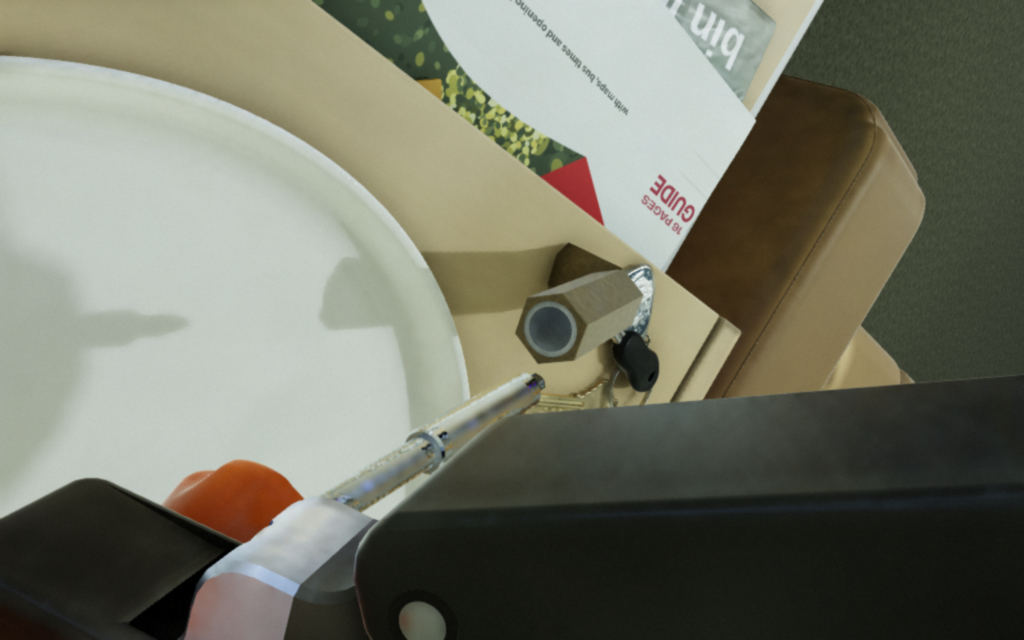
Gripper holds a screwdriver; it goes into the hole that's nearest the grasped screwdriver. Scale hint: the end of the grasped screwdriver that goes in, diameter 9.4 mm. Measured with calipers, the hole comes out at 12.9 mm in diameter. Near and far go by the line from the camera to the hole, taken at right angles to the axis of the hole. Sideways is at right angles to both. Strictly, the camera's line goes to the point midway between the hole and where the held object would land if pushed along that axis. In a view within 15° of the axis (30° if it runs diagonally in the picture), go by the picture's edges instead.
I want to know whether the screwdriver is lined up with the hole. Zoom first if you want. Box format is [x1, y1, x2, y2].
[450, 280, 630, 460]
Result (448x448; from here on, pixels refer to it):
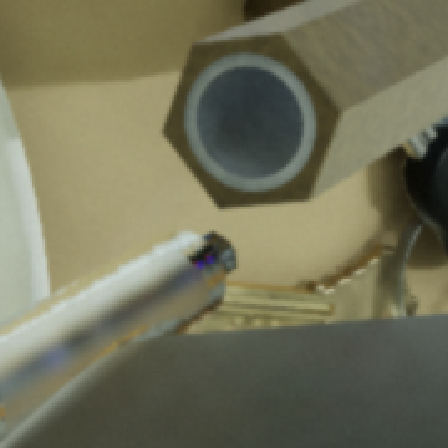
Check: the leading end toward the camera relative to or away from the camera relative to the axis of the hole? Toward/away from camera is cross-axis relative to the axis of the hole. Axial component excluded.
toward
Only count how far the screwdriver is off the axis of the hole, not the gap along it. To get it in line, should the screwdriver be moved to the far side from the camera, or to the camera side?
To the far side from the camera, 3 mm.
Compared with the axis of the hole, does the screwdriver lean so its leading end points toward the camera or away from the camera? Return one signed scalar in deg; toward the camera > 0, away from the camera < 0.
3
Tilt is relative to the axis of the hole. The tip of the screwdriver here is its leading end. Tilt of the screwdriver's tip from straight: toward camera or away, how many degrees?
Toward, 3°
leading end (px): (229, 247)
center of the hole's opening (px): (249, 122)
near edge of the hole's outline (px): (295, 96)
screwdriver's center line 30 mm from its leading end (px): (94, 330)
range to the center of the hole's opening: 25.3 cm
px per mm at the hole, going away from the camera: 8.1
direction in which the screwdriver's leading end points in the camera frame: [0.43, -0.19, 0.88]
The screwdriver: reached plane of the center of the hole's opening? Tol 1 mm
no
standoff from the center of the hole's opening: 27 mm
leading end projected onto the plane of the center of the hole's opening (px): (319, 192)
